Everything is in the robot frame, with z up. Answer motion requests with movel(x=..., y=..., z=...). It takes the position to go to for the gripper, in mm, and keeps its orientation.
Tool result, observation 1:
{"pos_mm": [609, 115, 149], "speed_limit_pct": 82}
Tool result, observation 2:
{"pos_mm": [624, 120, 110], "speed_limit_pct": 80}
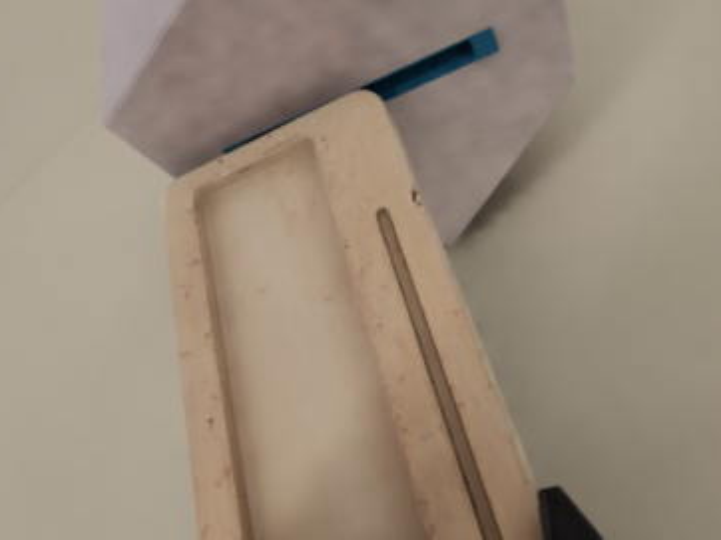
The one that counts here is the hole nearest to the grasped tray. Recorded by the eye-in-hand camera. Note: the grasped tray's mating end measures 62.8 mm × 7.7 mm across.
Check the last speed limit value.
80%
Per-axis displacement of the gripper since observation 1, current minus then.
[15, 5, -39]
